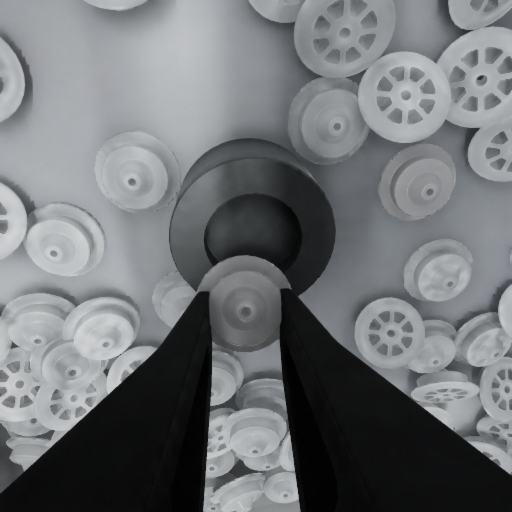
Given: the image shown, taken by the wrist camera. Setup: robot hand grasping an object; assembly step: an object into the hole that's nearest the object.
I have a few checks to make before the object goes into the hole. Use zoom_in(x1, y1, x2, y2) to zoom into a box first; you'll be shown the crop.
zoom_in(90, 160, 340, 410)
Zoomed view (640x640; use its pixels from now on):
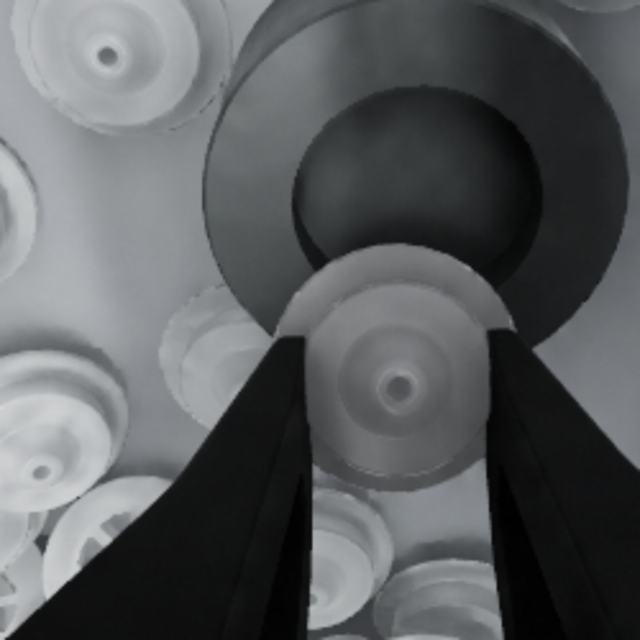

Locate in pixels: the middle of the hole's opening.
(418, 207)

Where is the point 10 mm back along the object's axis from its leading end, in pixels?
(398, 385)

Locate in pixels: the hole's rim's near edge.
(405, 86)

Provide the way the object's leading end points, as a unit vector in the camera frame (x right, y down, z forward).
[-0.05, -0.07, 1.00]

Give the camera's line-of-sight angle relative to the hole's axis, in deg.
24 degrees

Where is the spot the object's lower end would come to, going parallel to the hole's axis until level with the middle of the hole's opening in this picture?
(392, 320)

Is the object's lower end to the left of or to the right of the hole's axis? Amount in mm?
Left, 5 mm

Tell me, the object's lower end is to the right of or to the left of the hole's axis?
Left

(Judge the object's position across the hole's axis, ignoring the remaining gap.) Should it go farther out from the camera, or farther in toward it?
Farther in toward the camera, 15 mm.

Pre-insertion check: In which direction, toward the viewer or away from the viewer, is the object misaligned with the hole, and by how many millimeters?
Away from the viewer, 15 mm

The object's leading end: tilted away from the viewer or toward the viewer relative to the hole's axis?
Away

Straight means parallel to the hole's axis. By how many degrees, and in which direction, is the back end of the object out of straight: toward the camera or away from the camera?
22°, toward the camera

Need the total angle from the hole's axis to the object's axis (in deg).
22 degrees
